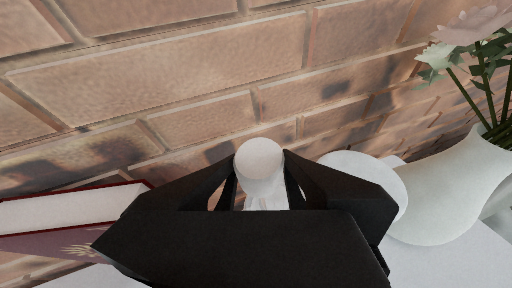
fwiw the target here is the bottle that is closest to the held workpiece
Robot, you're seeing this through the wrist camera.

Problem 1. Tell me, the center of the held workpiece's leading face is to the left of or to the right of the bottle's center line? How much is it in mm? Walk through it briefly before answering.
Lower end at [260, 175], bottle at [274, 185]
Gap along the axis ≈ 19.9 mm
Pushed straight on, it lands at [262, 186]
Its miss has a component of 12.0 px to the left
Scale that way ≈ 1.08 px/mm
Offset = 12.0 / 1.08 = 11.1 mm
Answer: 11.1 mm left
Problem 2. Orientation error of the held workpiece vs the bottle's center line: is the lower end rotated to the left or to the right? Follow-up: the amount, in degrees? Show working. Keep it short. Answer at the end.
Lower end at [260, 175]
20 mm back along its center line: [259, 163]
If it were straight, that would be at [257, 160]
The difference has a component of 1.0 px to the right
At about 1.36 px/mm, that's 1.0 / 1.36 = 0.7 mm
Its top leans asin(0.7 / 20) = 2° that way, so its lower end points to the left
Answer: 2° left
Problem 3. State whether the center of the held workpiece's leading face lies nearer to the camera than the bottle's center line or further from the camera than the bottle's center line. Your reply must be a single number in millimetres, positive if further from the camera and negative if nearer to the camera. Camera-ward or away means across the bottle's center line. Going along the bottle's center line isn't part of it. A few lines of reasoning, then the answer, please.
Lower end at [260, 175], bottle at [274, 185]
Gap along the axis ≈ 19.9 mm
Pushed straight on, it lands at [262, 186]
Its miss has a component of 0.7 px further from the camera
Scale that way ≈ 0.99 px/mm
Offset = 0.7 / 0.99 = 0.7 mm
Answer: +0.7
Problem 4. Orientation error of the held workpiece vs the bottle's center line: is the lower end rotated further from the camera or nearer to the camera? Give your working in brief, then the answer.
If it were straight, the held workpiece would be seen about 32° from end-on
It's seen about 25° from end-on
Its top leans 32 - 25 = 7° nearer to the camera, so its lower end points further from the camera
Answer: further
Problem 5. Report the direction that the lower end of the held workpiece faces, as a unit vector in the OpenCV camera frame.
[0.08, 0.60, 0.79]
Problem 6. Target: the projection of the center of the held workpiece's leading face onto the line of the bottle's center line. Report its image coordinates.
[273, 174]
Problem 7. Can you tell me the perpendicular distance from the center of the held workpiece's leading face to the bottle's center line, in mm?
11.2
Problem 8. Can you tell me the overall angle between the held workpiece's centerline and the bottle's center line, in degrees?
7
